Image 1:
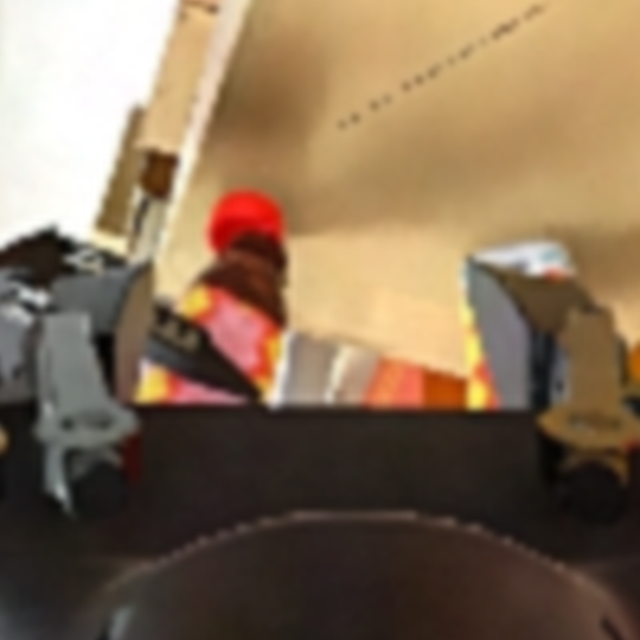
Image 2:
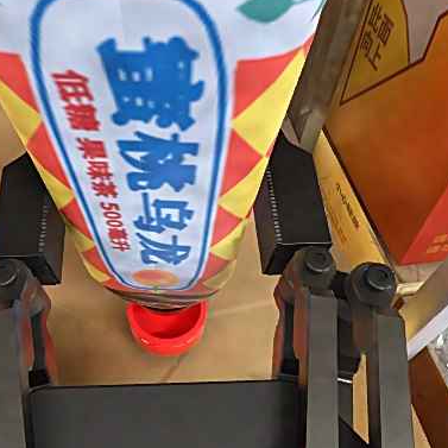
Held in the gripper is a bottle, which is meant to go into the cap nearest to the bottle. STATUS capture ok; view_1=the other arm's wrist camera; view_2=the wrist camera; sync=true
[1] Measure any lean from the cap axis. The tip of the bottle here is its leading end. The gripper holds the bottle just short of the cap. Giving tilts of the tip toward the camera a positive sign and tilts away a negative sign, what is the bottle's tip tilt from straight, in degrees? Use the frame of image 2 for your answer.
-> -10°

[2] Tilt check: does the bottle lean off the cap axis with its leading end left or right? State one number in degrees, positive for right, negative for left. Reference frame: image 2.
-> 1

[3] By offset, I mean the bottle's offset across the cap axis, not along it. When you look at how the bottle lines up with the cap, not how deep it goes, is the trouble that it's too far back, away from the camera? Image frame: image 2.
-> Yes
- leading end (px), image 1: [257, 256]
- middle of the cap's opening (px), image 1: [243, 239]
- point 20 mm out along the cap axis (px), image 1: [239, 266]
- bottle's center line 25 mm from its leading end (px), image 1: [243, 287]
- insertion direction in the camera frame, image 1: [0.11, -0.53, 0.84]
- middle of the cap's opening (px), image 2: [166, 306]
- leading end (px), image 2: [166, 282]
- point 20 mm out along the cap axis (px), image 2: [165, 286]
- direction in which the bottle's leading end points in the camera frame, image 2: [0.03, 0.47, 0.88]
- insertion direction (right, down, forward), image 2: [0.03, 0.63, 0.78]
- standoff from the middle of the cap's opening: 8.5 mm
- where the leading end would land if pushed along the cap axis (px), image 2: [166, 291]
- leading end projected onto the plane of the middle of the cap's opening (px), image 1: [259, 245]

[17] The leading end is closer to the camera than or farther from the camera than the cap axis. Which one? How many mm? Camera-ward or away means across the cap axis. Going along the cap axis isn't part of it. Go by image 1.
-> 2.4 mm farther

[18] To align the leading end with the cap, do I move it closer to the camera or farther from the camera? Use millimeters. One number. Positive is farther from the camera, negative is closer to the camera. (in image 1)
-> -2.4
